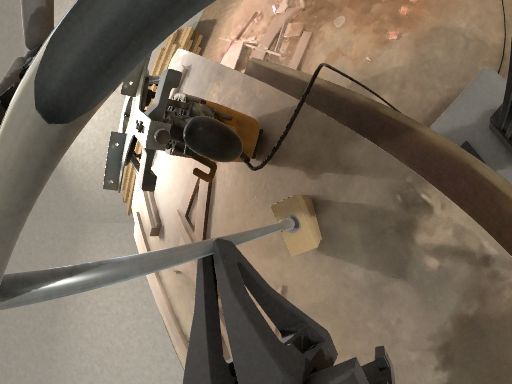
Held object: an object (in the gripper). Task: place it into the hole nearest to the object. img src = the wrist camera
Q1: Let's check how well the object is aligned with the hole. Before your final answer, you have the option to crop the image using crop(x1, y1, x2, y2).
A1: crop(250, 170, 350, 270)
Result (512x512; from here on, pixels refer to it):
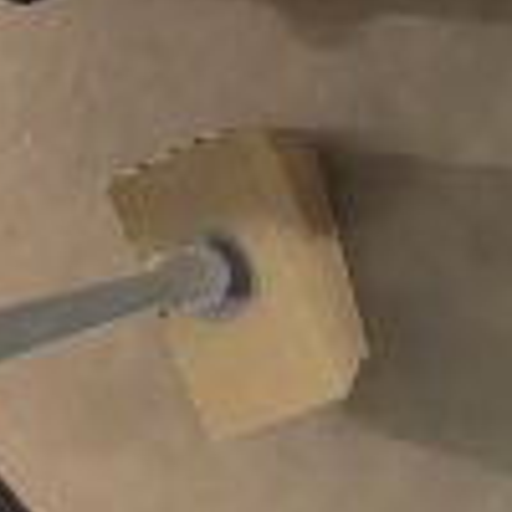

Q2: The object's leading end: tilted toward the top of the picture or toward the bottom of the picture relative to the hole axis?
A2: down

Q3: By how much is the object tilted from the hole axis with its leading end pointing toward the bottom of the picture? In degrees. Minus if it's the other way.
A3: 4
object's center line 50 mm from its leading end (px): [150, 283]
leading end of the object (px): [203, 273]
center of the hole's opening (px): [214, 276]
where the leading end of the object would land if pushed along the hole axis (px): [206, 271]
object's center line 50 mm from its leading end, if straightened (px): [158, 299]

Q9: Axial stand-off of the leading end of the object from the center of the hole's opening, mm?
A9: Unclear from nearly end-on: about 0 to 25 mm. A side view would settle it.
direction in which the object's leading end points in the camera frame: [0.35, 0.08, 0.93]
